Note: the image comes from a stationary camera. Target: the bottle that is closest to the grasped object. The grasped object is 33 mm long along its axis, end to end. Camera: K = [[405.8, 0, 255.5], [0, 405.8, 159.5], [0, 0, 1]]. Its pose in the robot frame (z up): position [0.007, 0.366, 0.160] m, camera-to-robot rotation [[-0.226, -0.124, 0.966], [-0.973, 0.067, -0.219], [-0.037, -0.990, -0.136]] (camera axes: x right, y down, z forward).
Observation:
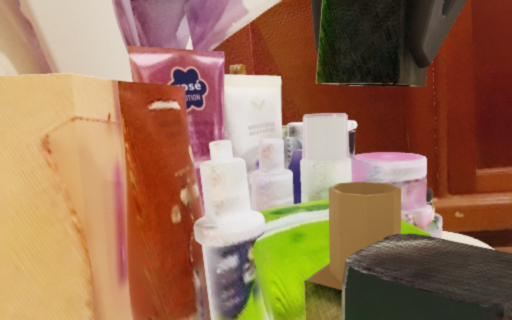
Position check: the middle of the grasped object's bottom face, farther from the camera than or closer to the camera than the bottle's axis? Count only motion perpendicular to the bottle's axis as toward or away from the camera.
Farther

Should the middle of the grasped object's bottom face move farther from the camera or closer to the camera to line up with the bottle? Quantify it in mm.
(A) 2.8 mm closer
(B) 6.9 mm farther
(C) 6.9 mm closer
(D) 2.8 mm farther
C

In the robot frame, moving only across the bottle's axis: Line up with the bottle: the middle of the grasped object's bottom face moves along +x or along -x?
-x

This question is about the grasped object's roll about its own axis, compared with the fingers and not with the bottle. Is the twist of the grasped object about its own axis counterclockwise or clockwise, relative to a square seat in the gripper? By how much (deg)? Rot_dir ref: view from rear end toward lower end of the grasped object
2 degrees clockwise

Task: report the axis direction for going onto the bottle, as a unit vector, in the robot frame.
[0.00, 0.00, -1.00]

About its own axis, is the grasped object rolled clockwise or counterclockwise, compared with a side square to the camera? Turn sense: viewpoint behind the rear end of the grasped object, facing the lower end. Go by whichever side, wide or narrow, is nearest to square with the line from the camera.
Clockwise

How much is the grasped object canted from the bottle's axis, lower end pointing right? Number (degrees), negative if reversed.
-4

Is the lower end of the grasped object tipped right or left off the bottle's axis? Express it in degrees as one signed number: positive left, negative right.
4

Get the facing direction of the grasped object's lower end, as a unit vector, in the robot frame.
[0.04, 0.06, -1.00]
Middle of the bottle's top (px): (364, 188)
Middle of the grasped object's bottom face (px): (372, 84)
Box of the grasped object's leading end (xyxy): [313, 82, 427, 86]
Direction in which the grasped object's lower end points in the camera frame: [-0.03, 0.99, 0.16]
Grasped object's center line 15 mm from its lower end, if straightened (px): (372, 39)
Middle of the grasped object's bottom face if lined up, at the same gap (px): (364, 84)
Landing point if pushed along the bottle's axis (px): (371, 184)
